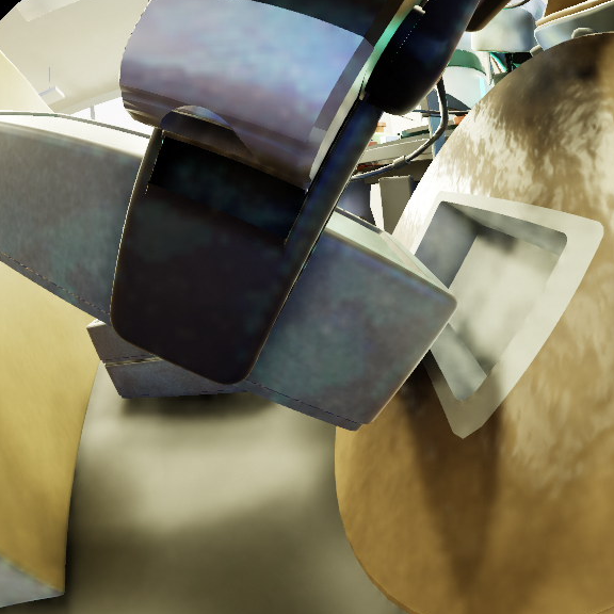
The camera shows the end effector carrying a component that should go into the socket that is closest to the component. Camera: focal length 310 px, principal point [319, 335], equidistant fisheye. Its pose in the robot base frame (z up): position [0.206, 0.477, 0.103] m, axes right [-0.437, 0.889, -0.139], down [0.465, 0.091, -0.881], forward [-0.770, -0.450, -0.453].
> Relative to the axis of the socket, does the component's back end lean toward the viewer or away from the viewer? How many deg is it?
1° toward

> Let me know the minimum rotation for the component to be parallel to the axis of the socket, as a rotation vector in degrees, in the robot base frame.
[4, 2, 0]

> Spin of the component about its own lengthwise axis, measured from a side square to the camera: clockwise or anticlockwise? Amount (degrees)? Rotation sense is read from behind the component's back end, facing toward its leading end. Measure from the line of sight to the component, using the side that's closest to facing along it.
17° clockwise

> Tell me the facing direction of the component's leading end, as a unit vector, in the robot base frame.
[-0.34, 0.75, -0.56]

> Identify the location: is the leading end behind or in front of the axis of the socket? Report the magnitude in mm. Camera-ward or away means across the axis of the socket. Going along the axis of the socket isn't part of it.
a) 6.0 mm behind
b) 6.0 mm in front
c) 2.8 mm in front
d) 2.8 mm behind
a

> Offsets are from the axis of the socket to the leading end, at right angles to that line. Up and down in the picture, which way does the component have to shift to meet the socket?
Up

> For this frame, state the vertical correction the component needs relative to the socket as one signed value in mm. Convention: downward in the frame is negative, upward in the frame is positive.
+14.1 mm

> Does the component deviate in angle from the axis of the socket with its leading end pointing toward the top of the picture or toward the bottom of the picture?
Down
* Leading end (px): [387, 312]
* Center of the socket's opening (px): [452, 271]
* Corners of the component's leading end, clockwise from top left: [396, 237], [467, 305], [366, 438], [351, 315]
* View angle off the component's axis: 70°
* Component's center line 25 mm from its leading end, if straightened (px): [281, 269]
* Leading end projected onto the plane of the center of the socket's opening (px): [415, 324]
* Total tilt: 4°
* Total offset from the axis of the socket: 15.3 mm
